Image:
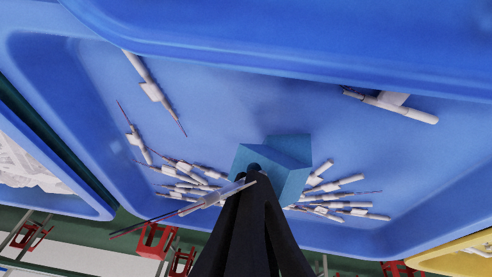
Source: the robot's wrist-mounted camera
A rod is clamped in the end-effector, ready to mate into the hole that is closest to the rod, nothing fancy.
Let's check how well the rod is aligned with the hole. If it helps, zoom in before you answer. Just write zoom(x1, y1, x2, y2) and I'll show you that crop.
zoom(210, 130, 310, 230)
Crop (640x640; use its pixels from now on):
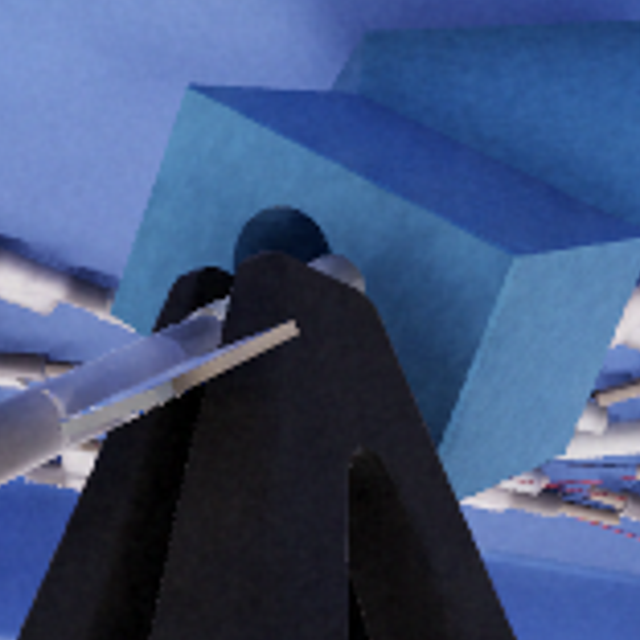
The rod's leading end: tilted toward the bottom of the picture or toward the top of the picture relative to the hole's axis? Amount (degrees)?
8 degrees up
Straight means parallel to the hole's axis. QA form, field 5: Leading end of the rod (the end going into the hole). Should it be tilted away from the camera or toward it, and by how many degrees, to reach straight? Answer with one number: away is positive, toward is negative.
-3°
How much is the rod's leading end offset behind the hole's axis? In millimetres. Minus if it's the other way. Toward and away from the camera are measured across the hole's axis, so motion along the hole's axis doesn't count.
-7.8
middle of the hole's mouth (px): (281, 267)
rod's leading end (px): (338, 283)
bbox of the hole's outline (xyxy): [233, 205, 332, 329]
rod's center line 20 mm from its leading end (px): (212, 341)
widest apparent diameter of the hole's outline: 124 px
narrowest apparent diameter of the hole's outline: 99 px
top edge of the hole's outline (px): (273, 205)
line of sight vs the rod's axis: 31 degrees
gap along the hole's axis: 3.3 mm
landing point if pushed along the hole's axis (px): (358, 280)
